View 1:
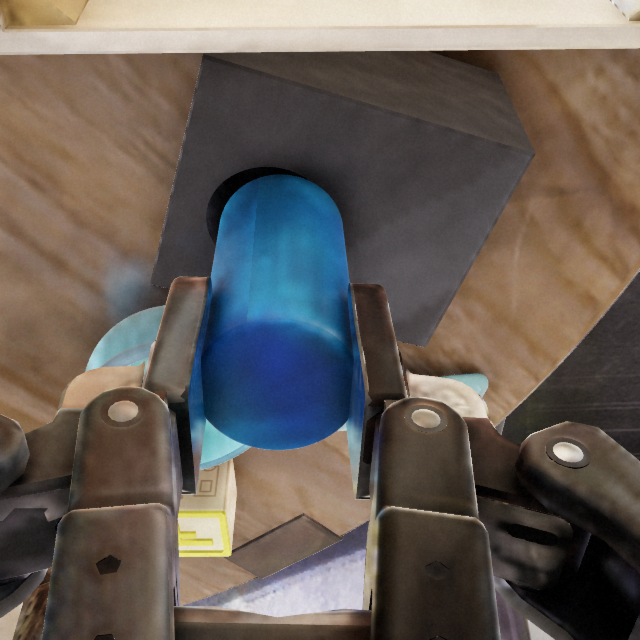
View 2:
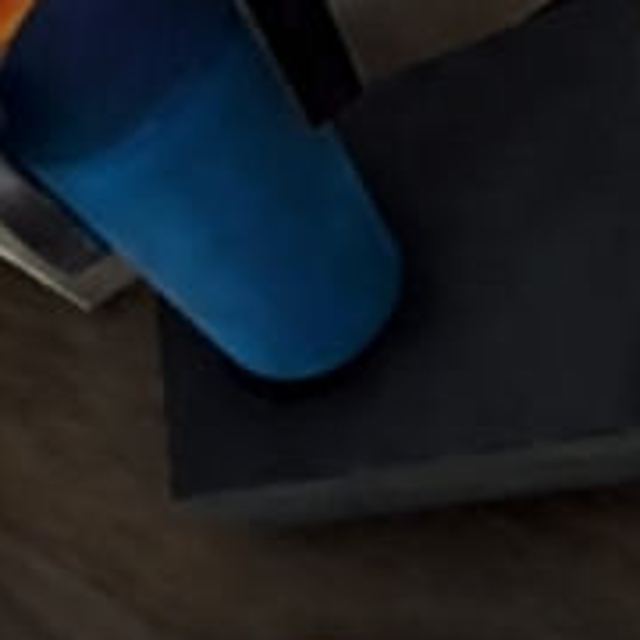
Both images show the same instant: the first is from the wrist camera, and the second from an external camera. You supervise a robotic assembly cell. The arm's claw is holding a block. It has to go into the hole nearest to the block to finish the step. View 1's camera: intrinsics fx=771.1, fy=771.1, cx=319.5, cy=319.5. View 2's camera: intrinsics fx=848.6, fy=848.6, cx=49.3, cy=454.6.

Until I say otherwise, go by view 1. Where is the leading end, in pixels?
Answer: [281, 230]
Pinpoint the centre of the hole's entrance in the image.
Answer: [268, 221]
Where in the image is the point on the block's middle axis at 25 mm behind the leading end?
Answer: [280, 285]
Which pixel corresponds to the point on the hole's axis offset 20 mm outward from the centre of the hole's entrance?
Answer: [266, 272]
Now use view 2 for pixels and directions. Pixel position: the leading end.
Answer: [303, 293]
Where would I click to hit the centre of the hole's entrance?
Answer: [291, 310]
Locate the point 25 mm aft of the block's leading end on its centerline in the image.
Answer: [239, 211]
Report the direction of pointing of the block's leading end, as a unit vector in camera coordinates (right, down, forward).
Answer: [0.57, 0.29, 0.77]
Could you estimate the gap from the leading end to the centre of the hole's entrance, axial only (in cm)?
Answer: 0.4
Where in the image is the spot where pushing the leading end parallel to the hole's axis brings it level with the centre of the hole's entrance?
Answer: [310, 300]
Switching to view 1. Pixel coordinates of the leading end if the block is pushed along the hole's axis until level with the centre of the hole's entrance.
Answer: [281, 222]
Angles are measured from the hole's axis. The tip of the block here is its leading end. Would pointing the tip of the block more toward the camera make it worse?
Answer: No
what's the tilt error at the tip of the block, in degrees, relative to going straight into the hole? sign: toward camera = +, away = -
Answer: -7.3°
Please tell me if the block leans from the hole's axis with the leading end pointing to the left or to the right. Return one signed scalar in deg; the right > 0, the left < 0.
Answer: 0.0
